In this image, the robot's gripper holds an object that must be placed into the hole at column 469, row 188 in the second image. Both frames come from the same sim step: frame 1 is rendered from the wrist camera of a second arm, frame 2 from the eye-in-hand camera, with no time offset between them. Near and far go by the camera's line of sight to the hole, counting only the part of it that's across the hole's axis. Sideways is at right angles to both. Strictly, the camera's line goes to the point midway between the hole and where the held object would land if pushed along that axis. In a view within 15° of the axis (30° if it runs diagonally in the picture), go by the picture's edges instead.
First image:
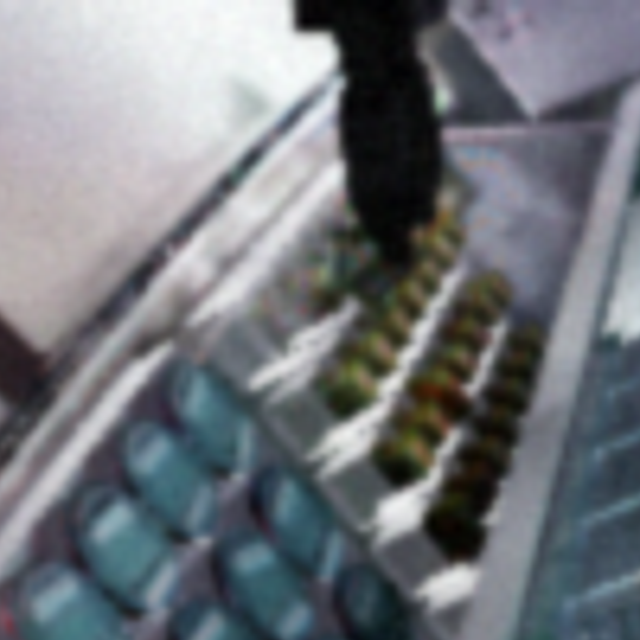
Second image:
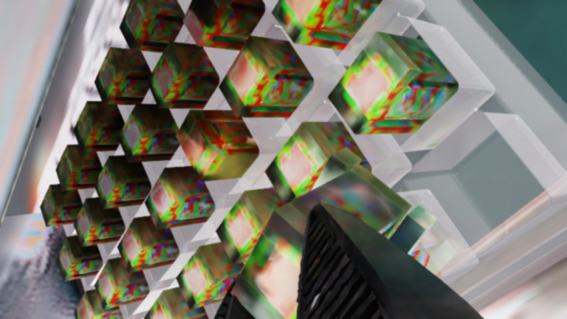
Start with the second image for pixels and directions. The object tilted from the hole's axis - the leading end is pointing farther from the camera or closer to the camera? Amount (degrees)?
7° farther
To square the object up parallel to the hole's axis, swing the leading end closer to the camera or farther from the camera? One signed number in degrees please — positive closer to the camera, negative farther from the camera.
+7
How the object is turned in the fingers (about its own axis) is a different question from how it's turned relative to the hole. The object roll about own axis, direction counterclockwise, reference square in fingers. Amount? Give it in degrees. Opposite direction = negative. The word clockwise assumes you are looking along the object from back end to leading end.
+14
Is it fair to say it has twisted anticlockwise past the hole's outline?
Yes
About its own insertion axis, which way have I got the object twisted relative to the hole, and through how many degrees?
Counterclockwise, through 12 degrees.
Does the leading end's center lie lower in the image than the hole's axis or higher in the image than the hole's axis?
lower
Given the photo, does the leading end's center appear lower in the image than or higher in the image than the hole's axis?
lower
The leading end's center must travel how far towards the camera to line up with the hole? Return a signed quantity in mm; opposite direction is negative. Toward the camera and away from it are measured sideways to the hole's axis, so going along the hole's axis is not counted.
+18
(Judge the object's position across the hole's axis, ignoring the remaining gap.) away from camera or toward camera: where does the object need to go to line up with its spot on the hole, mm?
toward camera, 18 mm
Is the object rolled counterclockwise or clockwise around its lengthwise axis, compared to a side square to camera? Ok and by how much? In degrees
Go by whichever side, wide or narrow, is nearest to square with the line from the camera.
17° counterclockwise
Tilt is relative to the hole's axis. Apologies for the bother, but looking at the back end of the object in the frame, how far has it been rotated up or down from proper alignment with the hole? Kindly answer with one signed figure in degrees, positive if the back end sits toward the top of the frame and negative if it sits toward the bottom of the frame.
-13°
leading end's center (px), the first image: (347, 295)
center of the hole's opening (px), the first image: (281, 326)
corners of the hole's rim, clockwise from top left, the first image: (267, 284), (315, 342), (296, 369), (246, 309)
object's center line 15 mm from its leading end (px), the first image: (365, 277)
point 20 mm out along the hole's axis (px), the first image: (313, 308)
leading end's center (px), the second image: (372, 213)
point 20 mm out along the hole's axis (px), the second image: (438, 194)
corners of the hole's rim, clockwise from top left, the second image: (398, 176), (476, 105), (556, 203), (461, 268)
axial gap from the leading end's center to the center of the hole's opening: 32 mm
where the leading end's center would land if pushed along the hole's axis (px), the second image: (425, 203)
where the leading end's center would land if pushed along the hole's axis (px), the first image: (296, 323)
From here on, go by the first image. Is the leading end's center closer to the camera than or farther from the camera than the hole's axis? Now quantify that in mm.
18 mm farther
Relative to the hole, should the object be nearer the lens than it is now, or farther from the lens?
Nearer
